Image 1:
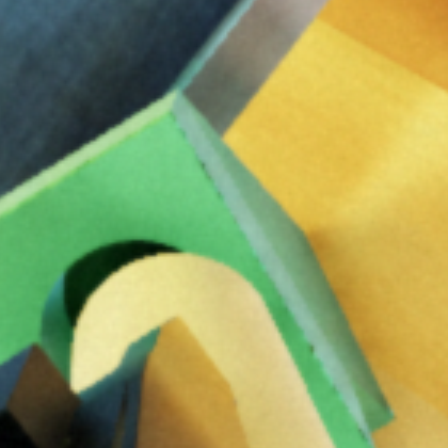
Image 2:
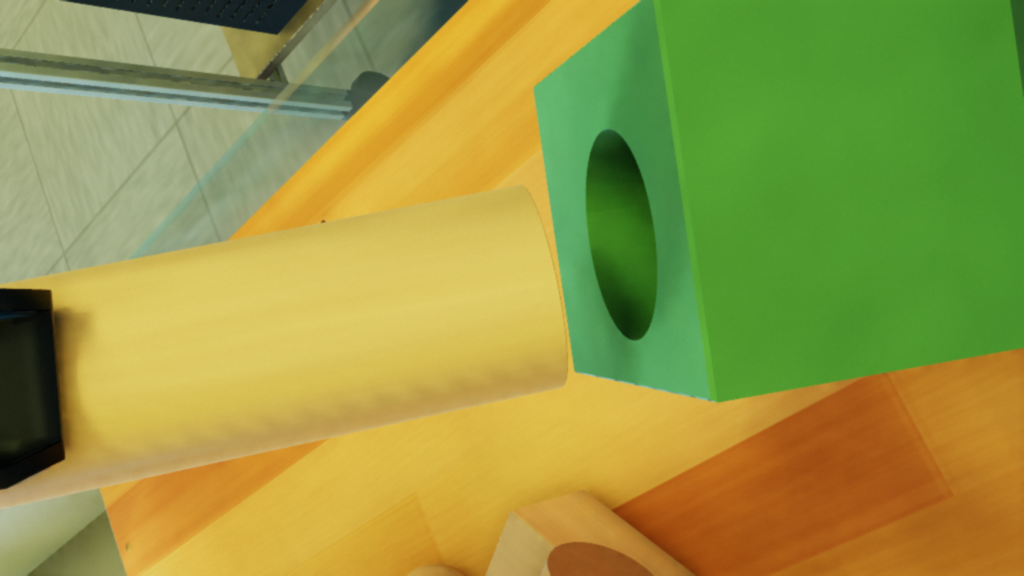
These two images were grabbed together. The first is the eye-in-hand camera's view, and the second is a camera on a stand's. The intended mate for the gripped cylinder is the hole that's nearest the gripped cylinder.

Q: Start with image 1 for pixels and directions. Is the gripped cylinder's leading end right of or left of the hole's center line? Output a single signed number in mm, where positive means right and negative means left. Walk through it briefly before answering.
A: Leading end at (174, 352), hole at (137, 337)
Gap along the axis ≈ 11.9 mm
Pushed straight in, it lands at (176, 332)
Its miss has a component of 38.8 px right
Scale that way ≈ 6.53 px/mm
Offset = 38.8 / 6.53 = 5.9 mm
Answer: +5.9

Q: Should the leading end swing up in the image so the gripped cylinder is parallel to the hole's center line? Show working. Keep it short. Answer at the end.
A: Leading end at (174, 352)
10 mm back along its center line: (179, 374)
If it were straight, that would be at (172, 372)
The difference has a component of 2.7 px down in the image
At about 7.04 px/mm, that's 2.7 / 7.04 = 0.4 mm
Its rear end leans asin(0.4 / 10) = 2° that way, so its leading end points up in the image
Answer: No

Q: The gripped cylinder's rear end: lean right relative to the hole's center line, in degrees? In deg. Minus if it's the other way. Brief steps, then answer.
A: Leading end at (174, 352)
10 mm back along its center line: (179, 374)
If it were straight, that would be at (172, 372)
The difference has a component of 6.3 px right
At about 7.34 px/mm, that's 6.3 / 7.34 = 0.9 mm
Its rear end leans asin(0.9 / 10) = 5° that way, so its leading end points left
Answer: +5

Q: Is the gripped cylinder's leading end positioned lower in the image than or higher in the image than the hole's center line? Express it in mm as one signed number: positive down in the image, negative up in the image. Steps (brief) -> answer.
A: Leading end at (174, 352), hole at (137, 337)
Gap along the axis ≈ 11.9 mm
Pushed straight in, it lands at (176, 332)
Its miss has a component of 6.0 px up in the image
Scale that way ≈ 6.33 px/mm
Offset = 6.0 / 6.33 = 0.9 mm
Answer: -0.9
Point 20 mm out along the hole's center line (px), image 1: (130, 373)
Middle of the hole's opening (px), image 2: (618, 235)
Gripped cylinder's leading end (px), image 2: (540, 286)
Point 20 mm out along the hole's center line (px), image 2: (482, 255)
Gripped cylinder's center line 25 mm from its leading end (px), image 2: (367, 321)
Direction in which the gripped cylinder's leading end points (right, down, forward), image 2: [0.97, -0.20, 0.13]
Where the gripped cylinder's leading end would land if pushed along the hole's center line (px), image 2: (619, 274)
